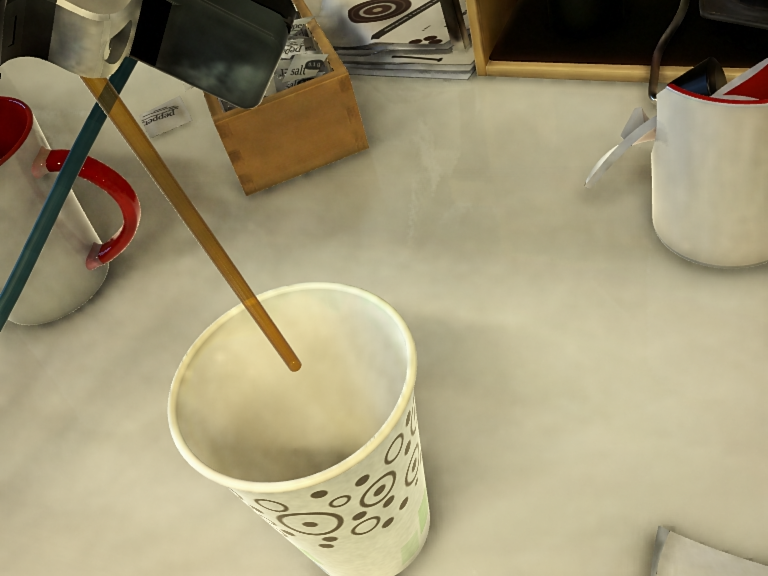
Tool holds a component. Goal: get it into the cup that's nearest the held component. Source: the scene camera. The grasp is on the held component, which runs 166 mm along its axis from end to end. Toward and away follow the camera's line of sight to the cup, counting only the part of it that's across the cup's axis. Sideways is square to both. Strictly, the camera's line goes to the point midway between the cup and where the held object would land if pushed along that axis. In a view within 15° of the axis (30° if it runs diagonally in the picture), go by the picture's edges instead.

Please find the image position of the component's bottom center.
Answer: (295, 366)
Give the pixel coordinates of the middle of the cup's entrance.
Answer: (289, 374)
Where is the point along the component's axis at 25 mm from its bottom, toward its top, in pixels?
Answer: (268, 328)
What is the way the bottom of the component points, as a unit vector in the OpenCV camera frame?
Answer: [0.26, 0.57, 0.78]
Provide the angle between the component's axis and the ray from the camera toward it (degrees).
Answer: 36.7 deg
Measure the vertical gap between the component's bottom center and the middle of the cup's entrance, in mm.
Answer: 5.7 mm
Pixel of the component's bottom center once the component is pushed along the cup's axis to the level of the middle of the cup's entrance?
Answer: (300, 376)
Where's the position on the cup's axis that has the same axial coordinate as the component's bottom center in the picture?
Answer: (284, 364)
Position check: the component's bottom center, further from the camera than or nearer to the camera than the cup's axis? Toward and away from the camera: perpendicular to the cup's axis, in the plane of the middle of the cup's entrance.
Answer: Nearer
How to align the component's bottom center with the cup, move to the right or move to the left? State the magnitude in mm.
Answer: Left, 3.0 mm
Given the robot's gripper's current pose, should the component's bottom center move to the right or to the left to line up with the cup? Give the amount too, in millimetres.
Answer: Left, 3.0 mm
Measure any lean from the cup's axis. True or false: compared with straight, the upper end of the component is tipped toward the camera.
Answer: True
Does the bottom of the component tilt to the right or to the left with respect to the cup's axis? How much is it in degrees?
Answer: Right, 5.3 deg
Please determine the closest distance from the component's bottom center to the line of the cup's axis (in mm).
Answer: 4.4 mm
